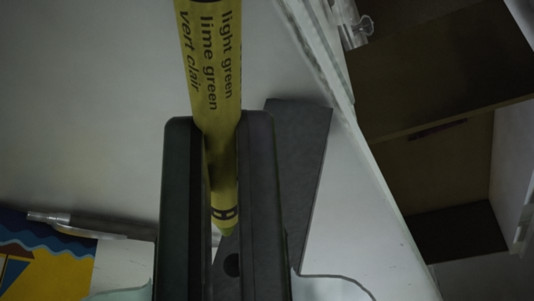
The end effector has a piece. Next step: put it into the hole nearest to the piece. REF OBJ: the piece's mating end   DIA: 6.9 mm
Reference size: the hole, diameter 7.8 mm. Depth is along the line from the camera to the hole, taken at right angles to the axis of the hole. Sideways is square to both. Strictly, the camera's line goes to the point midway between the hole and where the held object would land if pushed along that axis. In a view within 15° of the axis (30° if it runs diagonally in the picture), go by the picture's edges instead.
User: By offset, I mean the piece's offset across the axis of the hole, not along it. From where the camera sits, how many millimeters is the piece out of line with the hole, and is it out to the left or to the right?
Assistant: 2 mm, to the right
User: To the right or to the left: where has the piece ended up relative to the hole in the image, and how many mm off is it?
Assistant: To the right, 2 mm
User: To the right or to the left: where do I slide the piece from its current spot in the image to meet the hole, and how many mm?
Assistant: To the left, 2 mm
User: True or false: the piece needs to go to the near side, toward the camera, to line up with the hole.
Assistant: True
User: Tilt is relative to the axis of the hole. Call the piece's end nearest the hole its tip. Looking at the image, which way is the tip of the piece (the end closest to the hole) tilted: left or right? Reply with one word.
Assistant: left
